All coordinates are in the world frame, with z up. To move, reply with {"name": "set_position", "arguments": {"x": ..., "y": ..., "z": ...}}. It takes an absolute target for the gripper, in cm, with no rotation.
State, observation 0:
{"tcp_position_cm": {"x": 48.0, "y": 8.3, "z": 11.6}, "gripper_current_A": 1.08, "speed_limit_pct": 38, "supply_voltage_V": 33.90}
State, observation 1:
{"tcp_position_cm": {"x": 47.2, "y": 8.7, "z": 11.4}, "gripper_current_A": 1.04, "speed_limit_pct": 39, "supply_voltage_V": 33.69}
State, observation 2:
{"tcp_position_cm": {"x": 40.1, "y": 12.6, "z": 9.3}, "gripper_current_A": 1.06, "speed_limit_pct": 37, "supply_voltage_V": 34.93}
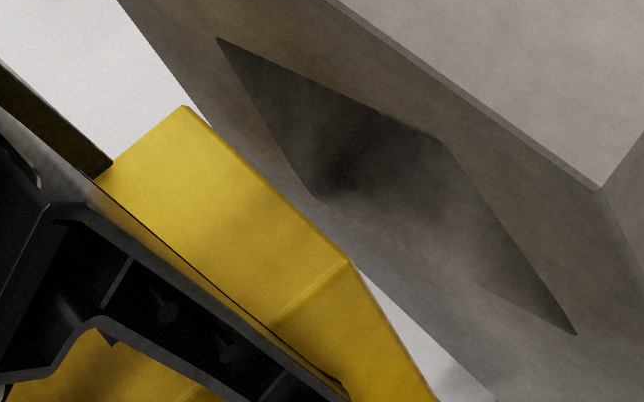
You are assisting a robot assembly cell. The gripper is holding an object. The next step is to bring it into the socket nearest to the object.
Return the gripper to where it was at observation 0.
{"name": "set_position", "arguments": {"x": 48.0, "y": 8.3, "z": 11.6}}
